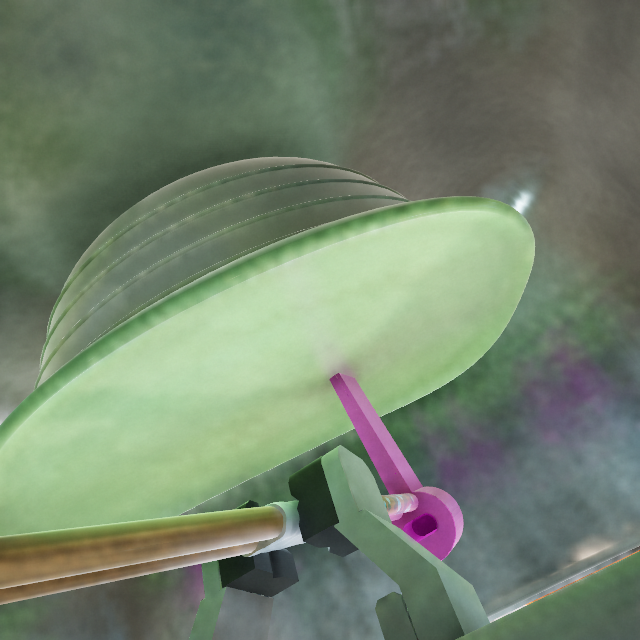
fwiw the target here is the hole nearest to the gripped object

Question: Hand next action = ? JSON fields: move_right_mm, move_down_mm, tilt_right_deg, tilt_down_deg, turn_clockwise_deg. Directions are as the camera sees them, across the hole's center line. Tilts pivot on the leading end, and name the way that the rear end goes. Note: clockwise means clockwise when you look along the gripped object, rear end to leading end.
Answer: {"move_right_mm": 6.2, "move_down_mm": 8.2, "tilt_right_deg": 2, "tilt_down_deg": 4, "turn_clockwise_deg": 0}
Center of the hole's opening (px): (420, 528)
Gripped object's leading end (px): (403, 506)
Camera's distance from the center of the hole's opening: 23.1 cm
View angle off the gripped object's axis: 15.4°
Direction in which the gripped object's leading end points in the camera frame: [0.40, 0.27, 0.87]
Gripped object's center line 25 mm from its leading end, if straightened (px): (387, 514)
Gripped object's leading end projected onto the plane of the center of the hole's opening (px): (404, 506)
